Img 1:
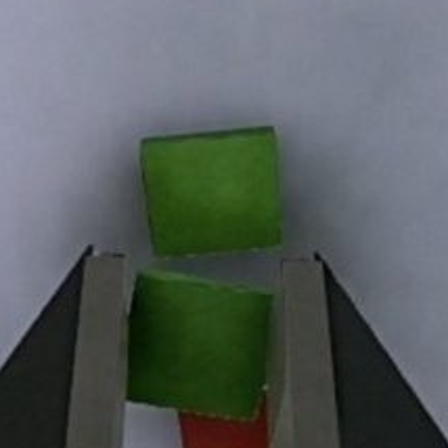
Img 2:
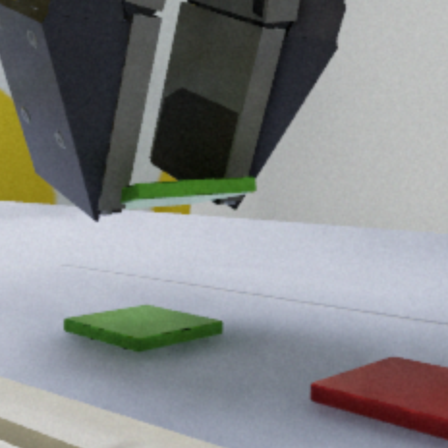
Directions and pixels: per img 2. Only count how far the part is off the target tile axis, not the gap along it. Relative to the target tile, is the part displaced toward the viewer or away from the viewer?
Toward the viewer
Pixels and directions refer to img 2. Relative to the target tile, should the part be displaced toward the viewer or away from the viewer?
Away from the viewer
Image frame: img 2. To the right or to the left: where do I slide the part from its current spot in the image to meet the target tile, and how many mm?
To the left, 5.6 mm
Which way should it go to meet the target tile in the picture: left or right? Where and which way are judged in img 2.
Left
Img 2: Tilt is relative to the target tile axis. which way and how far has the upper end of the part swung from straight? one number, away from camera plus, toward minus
+6.5°
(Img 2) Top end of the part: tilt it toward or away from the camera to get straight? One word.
toward
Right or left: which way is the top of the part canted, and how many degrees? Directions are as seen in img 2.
Left, 5.7 degrees
